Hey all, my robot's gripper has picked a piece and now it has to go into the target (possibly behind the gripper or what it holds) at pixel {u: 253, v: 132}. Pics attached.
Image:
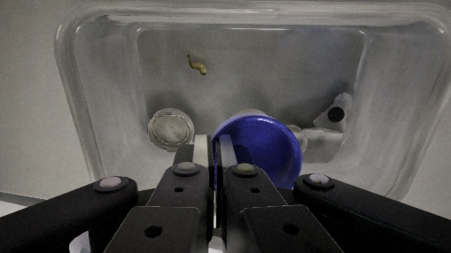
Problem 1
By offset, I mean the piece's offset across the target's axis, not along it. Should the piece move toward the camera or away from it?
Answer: toward
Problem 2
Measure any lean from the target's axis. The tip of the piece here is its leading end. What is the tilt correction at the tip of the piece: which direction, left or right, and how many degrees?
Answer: Right, 8°
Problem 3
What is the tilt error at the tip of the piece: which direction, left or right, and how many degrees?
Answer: Left, 8°
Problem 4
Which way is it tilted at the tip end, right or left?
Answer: left
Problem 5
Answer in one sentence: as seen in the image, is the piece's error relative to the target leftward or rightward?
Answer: Its error is leftward.
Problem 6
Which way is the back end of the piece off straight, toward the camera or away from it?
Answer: Toward the camera, by 16°.
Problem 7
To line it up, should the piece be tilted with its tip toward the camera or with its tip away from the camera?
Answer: Tilt it 16° with its tip toward the camera.
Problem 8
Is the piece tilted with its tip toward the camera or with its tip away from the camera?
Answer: It's tilted 16° with its tip away from the camera.
